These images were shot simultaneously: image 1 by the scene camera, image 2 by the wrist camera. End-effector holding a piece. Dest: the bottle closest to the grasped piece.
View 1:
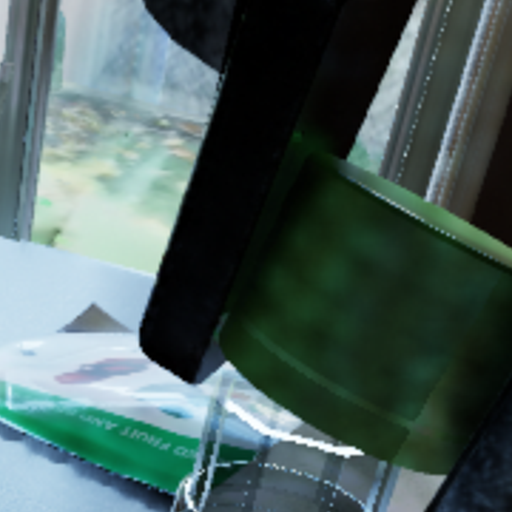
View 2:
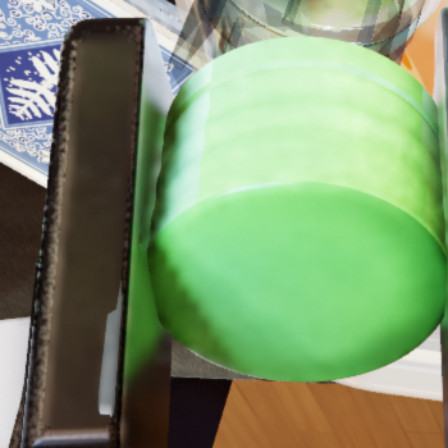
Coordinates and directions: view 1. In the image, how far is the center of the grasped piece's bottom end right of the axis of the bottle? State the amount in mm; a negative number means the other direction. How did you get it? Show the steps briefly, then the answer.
Leading end at x=341, y=399, bottle at x=312, y=408
Gap along the axis ≈ 2.9 mm
Pushed straight on, it lands at x=333, y=428
Its miss has a component of 25.0 px right
Scale that way ≈ 10.49 px/mm
Offset = 25.0 / 10.49 = 2.4 mm
=> +2.4
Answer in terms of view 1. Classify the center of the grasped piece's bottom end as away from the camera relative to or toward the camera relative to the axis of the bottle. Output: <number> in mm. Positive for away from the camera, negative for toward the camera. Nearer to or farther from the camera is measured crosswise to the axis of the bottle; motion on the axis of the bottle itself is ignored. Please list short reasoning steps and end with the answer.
View 1: leading end at x=341, y=399, bottle at x=312, y=408
View 2: leading end at x=305, y=143, bottle at x=277, y=91
Let g be the gap along the axis, d the offset away from view 1's camera, and s the offset to the right in view 1
s ≈ 2.4 mm
In view 1 it looks 1.4 mm out along the axis: 0.94 g + 0.34 d = 1.4
In view 2 it looks 3.7 mm out along the axis: 0.77 g - 0.57 d - 0.29 s = 3.7
Solving: g = 2.9 mm, d = -3.8 mm
=> -3.8
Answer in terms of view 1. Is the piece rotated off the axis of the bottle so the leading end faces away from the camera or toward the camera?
Toward
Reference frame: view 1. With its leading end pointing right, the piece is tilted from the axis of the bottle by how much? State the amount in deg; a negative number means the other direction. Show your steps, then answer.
Leading end at x=341, y=399
10 mm back along its center line: x=395, y=301
If it were straight, that would be at x=372, y=294
The difference has a component of 24.6 px right
At about 11.39 px/mm, that's 24.6 / 11.39 = 2.2 mm
Its tail end leans asin(2.2 / 10) = 13° that way, so its leading end points left
=> -13
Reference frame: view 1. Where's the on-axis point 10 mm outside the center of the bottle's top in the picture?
x=340, y=308
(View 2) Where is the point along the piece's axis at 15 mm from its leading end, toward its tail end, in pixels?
x=299, y=268
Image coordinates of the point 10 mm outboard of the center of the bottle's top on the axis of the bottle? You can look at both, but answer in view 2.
x=250, y=176
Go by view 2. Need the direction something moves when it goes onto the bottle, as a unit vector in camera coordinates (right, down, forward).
[0.20, -0.74, 0.64]
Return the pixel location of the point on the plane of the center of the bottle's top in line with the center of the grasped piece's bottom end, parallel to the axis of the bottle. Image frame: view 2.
x=312, y=119
